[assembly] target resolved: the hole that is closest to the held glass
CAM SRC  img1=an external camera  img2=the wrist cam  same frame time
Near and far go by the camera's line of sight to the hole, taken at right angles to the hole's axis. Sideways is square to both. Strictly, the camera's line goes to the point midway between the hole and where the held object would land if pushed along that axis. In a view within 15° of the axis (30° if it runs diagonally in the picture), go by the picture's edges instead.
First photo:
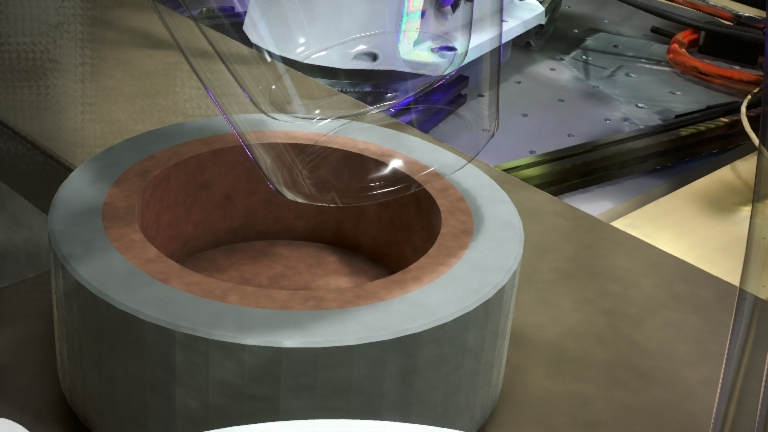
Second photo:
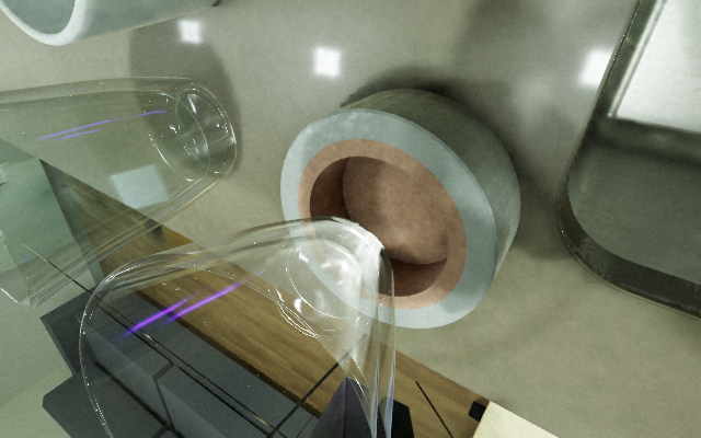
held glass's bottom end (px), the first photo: (383, 150)
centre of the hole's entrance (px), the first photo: (290, 208)
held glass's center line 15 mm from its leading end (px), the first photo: (364, 81)
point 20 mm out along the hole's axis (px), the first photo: (294, 115)
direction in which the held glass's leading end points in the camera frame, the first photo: [0.23, 0.85, 0.47]
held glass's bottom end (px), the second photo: (335, 270)
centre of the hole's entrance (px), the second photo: (372, 231)
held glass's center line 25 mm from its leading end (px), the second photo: (309, 302)
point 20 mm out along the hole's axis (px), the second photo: (343, 258)
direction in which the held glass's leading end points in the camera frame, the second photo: [0.32, -0.31, 0.90]
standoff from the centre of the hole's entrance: 11.5 mm
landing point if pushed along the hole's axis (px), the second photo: (351, 255)
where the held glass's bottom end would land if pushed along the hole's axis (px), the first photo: (378, 202)

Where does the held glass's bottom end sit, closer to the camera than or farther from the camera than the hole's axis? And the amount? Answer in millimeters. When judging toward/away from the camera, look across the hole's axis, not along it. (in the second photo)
18.1 mm farther

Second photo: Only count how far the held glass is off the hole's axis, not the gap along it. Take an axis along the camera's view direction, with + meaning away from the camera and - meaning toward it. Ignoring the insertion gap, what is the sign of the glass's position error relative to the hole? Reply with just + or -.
+

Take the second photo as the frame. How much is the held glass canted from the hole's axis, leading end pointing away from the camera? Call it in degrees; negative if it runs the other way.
+18

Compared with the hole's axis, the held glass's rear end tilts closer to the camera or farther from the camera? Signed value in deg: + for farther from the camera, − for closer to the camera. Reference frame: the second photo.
-18

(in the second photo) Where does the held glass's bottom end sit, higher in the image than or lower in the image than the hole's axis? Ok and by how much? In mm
1.2 mm lower

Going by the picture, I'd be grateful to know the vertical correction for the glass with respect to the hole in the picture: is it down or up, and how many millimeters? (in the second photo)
Up, 1.2 mm

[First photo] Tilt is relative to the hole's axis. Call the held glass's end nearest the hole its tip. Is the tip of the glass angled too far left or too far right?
Too far right

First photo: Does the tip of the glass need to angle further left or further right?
Further left
